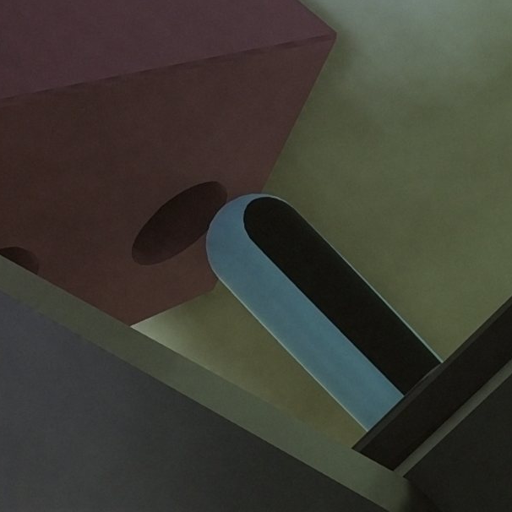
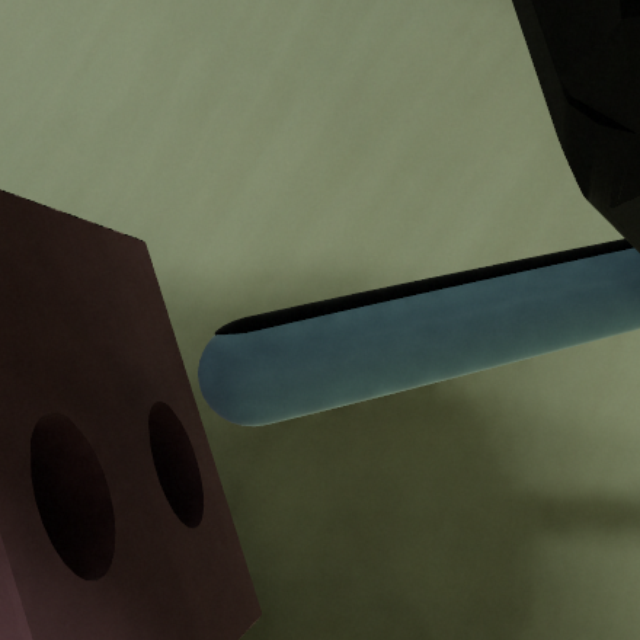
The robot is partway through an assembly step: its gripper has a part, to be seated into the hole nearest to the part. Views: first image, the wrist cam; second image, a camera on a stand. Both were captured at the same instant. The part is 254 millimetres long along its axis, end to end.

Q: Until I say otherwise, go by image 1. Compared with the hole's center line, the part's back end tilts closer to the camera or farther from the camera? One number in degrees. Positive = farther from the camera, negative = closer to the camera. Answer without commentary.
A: 8
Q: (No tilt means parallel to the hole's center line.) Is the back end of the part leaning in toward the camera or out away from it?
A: away
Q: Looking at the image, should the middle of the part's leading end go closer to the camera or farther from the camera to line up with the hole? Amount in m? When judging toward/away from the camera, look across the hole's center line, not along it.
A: farther, 0.0058 m
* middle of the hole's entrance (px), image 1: x=180, y=224
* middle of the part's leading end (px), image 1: x=224, y=208
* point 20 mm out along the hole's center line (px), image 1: x=268, y=319
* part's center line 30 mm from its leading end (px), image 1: x=376, y=369
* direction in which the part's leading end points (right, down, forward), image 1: [-0.66, -0.69, 0.29]
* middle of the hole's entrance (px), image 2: x=177, y=464
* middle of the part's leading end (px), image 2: x=199, y=384
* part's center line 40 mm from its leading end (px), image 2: x=534, y=313
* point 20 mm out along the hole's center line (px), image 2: x=333, y=415
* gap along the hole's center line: 0.0057 m
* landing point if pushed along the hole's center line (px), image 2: x=157, y=399
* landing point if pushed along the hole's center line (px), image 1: x=199, y=182
